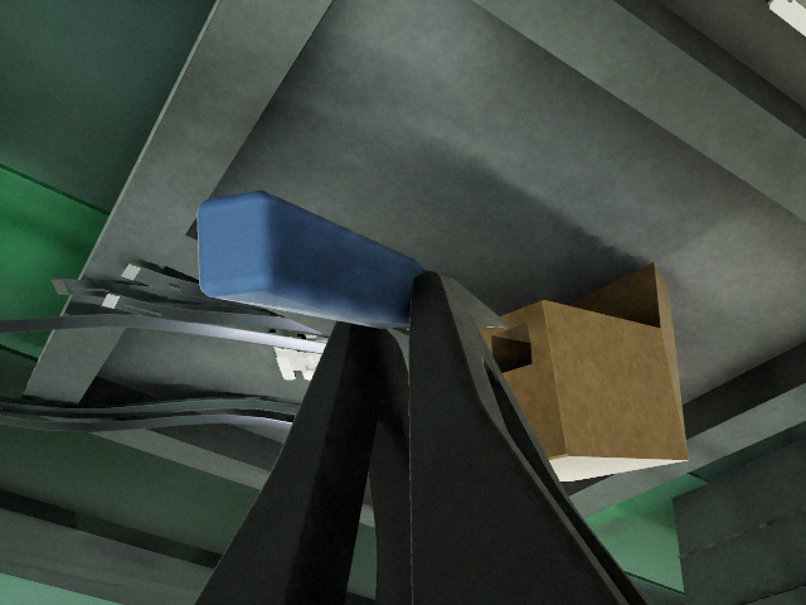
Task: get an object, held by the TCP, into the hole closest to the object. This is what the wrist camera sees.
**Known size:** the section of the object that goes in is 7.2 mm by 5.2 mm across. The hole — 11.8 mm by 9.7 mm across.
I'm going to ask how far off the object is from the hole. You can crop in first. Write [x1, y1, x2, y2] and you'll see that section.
[420, 270, 640, 490]
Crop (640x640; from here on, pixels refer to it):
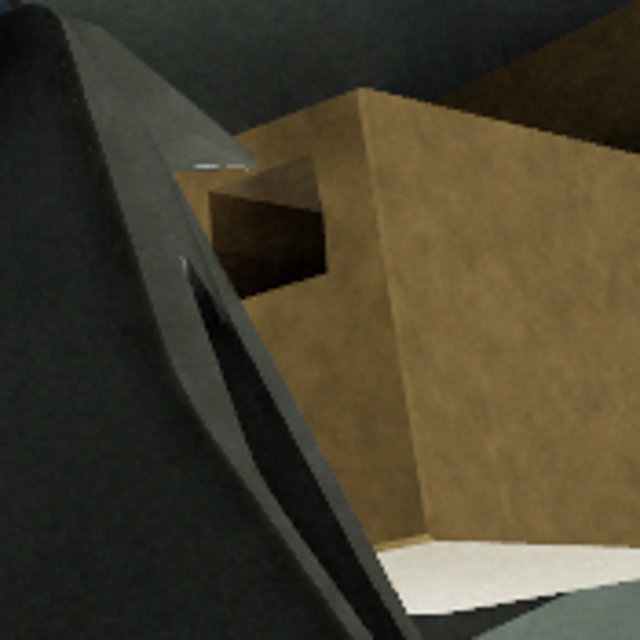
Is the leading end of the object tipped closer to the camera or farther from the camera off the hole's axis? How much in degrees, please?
Farther, 27.9°
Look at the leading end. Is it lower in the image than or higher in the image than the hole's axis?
Higher
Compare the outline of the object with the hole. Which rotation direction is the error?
Clockwise
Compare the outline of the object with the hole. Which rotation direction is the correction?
Counterclockwise
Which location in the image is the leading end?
(234, 164)
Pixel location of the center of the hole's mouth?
(266, 231)
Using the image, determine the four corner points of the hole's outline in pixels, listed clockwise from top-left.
(204, 192), (314, 153), (332, 271), (219, 306)
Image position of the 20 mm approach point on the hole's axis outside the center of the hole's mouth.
(93, 201)
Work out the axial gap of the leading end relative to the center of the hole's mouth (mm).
5.9 mm
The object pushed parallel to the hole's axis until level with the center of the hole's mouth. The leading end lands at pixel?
(282, 173)
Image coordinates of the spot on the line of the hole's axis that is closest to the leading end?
(217, 222)
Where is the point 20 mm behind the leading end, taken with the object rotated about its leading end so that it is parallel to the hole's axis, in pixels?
(54, 128)
